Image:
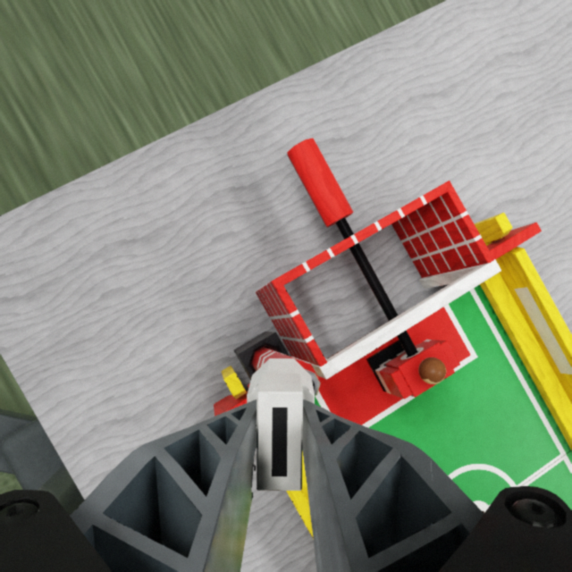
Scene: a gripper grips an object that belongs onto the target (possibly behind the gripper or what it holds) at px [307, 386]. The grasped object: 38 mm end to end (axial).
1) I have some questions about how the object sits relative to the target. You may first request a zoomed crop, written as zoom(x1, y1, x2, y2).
zoom(220, 330, 340, 450)
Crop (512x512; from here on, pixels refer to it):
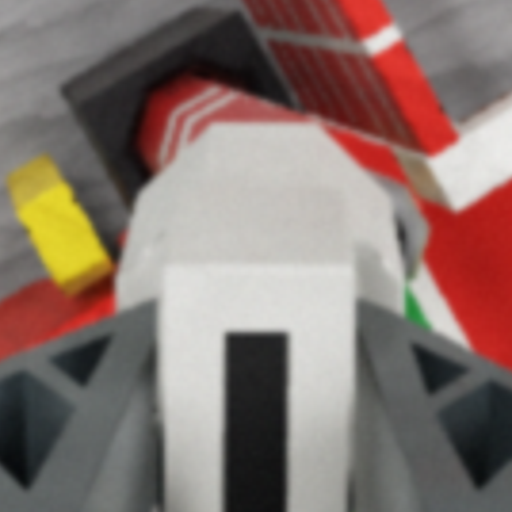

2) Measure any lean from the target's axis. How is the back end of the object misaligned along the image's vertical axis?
Tilted down

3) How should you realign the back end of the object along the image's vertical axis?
Tilt it up

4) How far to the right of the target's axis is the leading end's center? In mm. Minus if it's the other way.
-7.5

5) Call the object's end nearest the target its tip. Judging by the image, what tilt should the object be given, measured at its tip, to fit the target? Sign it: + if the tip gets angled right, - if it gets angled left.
-9°
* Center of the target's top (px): (373, 240)
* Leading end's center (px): (263, 245)
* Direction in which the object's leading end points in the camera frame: [0.00, -0.08, 1.00]

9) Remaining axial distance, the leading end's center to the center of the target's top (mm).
Hard to tell from nearly end-on: probably 0 to 10 mm. A side view would help.
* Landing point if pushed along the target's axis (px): (259, 241)
